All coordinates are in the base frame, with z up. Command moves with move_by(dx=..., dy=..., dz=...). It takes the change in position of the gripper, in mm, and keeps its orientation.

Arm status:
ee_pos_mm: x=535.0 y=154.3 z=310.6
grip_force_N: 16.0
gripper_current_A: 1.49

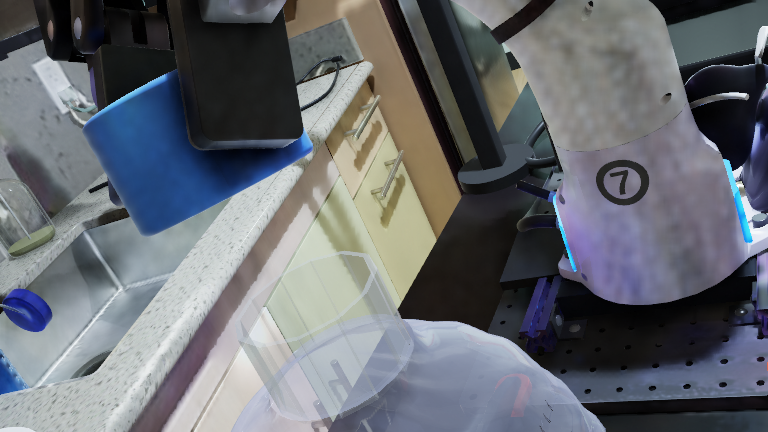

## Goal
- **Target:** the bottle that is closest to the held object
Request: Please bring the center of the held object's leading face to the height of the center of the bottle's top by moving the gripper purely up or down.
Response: move_by(dx=0.0, dy=0.0, dz=-28.8)
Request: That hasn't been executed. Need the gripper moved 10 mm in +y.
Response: move_by(dx=0.0, dy=10.0, dz=0.0)
